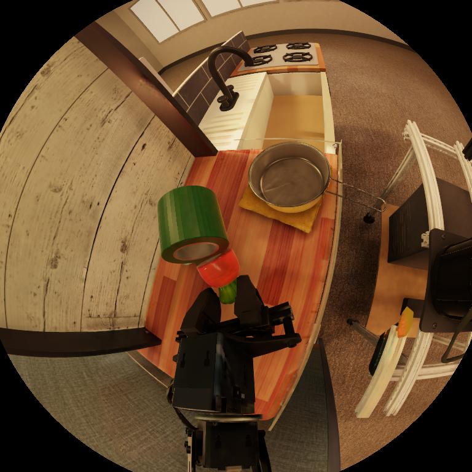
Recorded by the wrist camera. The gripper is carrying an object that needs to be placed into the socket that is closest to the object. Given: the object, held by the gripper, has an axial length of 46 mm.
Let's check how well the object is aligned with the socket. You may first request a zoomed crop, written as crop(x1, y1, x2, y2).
crop(130, 210, 270, 350)
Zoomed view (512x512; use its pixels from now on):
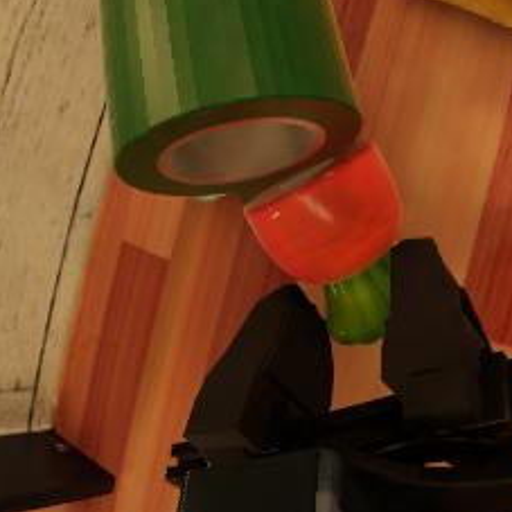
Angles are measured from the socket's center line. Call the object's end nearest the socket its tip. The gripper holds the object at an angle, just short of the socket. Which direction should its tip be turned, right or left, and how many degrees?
Right, 16.4 degrees
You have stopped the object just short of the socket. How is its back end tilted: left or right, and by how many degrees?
Right, 16.4°
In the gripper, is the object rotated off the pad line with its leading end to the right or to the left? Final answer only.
Left
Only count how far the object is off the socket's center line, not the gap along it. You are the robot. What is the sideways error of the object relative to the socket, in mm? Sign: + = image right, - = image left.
+14.6 mm
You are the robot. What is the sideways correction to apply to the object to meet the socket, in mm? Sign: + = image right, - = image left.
-14.6 mm
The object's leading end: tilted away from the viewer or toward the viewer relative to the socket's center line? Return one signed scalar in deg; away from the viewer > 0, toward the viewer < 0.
-22.1
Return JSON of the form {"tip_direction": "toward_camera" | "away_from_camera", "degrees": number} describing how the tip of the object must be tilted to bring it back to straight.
{"tip_direction": "away_from_camera", "degrees": 22.1}
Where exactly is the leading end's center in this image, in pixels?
[305, 174]
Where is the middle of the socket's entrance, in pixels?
[240, 154]
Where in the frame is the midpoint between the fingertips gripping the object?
[371, 291]
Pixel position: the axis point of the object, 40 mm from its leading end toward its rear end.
[381, 308]
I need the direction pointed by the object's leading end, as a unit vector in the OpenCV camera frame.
[-0.47, -0.88, -0.05]
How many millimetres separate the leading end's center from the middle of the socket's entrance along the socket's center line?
8.4 mm
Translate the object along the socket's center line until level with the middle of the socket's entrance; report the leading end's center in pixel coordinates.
[297, 143]
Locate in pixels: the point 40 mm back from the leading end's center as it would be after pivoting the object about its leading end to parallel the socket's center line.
[345, 333]
